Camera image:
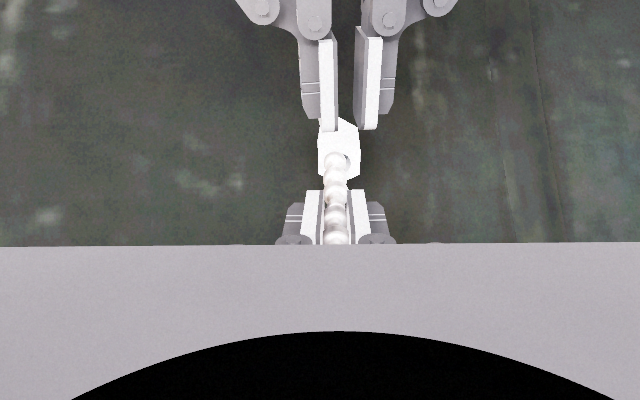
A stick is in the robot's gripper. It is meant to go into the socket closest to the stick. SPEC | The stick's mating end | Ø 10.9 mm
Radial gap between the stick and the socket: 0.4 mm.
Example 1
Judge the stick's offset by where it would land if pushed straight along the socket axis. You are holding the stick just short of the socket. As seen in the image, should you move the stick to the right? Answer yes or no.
Yes
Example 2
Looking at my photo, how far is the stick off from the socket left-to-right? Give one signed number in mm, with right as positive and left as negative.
-2.1 mm
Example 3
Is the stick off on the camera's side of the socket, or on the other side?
the camera's side
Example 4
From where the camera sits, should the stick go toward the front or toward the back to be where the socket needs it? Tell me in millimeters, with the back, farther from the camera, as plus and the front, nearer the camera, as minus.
+2.7 mm
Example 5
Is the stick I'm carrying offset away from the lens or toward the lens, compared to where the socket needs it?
It's offset toward the lens.
